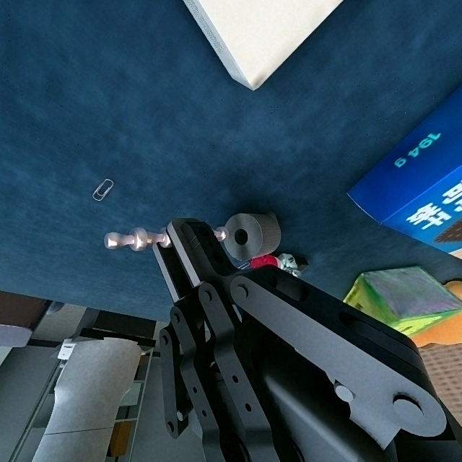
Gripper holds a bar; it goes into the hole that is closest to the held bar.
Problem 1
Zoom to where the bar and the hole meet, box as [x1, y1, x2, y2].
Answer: [170, 190, 270, 290]
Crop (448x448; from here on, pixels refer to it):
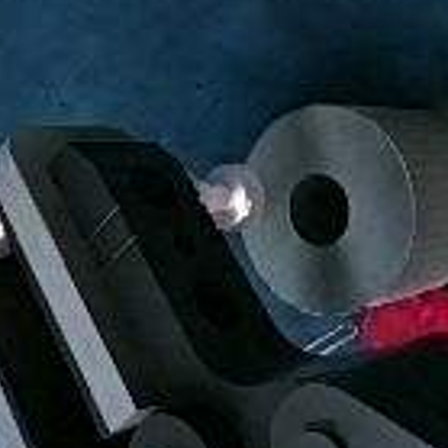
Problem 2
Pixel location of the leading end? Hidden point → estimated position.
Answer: (240, 196)
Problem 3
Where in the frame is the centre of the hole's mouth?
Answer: (318, 210)
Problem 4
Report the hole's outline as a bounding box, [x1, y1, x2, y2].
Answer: [289, 173, 349, 246]
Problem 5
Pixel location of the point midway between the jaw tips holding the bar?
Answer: (49, 227)
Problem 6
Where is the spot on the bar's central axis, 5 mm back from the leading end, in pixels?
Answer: (221, 198)
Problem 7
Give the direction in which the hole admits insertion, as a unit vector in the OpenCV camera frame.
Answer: [0.61, -0.04, 0.79]
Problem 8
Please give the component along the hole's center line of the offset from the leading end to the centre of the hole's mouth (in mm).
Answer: 24.2
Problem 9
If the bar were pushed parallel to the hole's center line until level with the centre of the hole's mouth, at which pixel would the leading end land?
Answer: (318, 190)
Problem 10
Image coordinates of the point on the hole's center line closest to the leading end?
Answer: (240, 219)
